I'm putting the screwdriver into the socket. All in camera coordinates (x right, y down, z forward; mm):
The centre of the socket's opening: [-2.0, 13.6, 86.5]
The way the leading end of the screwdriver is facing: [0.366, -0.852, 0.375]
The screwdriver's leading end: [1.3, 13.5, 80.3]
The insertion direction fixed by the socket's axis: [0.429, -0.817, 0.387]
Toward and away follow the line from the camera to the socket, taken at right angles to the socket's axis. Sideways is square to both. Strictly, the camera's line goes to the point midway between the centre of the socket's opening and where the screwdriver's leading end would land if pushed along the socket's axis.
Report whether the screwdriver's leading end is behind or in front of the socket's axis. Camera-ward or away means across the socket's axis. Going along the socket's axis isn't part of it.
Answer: In front
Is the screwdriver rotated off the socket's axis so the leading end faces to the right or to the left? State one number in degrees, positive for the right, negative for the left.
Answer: -4
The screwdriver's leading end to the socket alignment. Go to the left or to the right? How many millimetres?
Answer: Left, 3 mm
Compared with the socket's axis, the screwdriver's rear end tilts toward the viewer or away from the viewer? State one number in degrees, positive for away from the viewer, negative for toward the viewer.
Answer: 1
